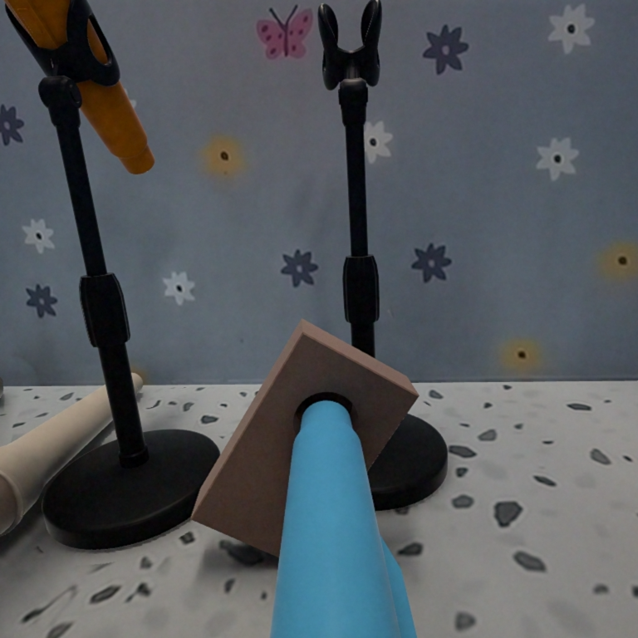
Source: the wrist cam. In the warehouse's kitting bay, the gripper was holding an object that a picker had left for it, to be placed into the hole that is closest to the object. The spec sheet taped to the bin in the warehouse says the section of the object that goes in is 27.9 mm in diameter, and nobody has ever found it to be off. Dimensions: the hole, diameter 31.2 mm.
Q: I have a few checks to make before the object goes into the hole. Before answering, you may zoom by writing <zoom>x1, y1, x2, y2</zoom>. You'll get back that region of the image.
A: <zoom>150, 298, 490, 638</zoom>
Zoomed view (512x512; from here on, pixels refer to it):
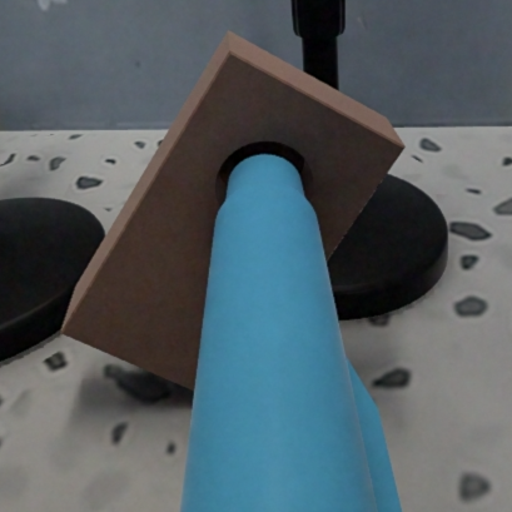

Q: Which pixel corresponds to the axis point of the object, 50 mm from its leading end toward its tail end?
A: (269, 302)

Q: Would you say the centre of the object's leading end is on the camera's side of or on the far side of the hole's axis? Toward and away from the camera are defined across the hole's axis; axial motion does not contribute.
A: Camera's side

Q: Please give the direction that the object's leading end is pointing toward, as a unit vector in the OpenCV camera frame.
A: [-0.01, -0.34, 0.94]

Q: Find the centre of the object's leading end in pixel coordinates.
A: (264, 183)

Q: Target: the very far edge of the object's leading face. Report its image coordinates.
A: (269, 213)

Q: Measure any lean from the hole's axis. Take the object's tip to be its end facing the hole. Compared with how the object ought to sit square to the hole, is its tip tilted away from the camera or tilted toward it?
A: Toward it

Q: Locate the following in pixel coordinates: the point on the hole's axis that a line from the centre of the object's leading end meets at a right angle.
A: (264, 188)

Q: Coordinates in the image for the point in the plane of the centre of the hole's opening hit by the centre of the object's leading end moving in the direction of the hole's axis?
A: (264, 181)

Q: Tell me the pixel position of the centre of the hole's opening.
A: (264, 186)

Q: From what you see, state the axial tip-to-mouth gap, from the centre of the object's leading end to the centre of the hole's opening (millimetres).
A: 1.2 mm

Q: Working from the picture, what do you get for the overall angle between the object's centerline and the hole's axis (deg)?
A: 6°

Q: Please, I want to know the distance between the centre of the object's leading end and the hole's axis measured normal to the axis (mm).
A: 1.7 mm
